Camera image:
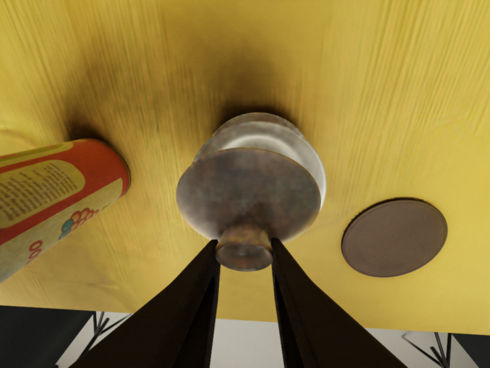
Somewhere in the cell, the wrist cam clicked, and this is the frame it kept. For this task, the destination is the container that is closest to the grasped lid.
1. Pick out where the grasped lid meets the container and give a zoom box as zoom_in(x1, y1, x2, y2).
zoom_in(150, 90, 420, 360)
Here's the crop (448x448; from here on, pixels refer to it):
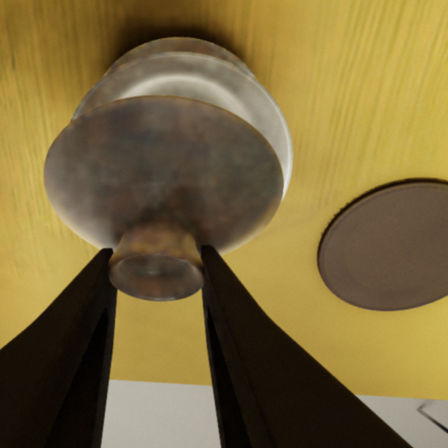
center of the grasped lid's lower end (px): (161, 195)
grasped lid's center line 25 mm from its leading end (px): (156, 266)
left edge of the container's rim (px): (71, 161)
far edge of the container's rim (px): (169, 254)
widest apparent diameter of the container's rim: 213 px
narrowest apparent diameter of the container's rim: 191 px
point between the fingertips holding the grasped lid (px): (157, 262)
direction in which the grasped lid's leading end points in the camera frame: [0.06, -0.66, 0.75]
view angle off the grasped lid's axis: 48°
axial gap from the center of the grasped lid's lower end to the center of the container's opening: 22.3 mm
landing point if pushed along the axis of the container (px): (165, 165)
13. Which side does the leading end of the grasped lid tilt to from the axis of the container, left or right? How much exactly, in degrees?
left, 1°
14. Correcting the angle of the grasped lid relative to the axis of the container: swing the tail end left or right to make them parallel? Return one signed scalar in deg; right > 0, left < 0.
-1
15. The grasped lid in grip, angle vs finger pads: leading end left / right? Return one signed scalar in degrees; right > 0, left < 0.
3
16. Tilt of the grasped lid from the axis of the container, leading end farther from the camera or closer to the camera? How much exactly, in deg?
closer, 17°
